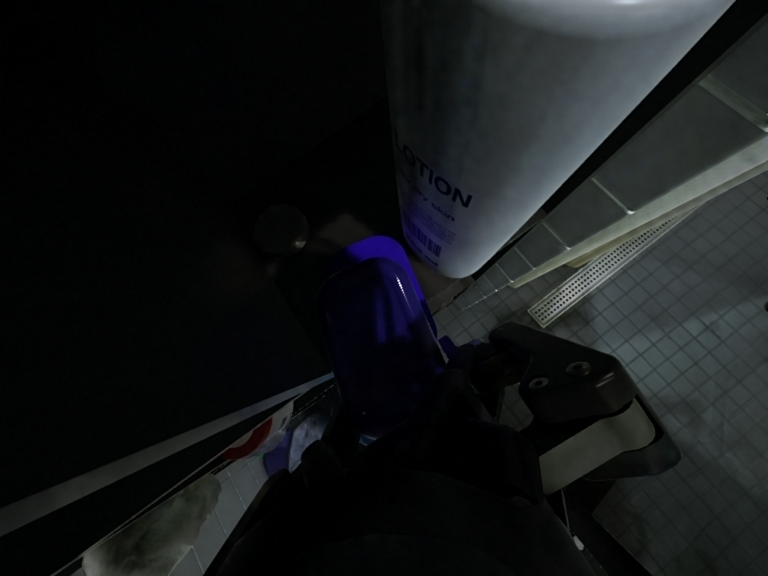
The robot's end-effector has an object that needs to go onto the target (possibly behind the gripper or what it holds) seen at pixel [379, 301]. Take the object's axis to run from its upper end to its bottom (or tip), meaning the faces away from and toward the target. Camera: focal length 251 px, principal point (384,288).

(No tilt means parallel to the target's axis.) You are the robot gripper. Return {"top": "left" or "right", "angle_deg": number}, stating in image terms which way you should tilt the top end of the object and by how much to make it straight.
{"top": "right", "angle_deg": 6}
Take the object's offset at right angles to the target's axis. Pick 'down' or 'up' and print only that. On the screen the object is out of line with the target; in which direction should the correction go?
up
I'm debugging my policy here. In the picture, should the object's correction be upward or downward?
Upward
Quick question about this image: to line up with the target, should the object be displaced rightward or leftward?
It should be displaced leftward.
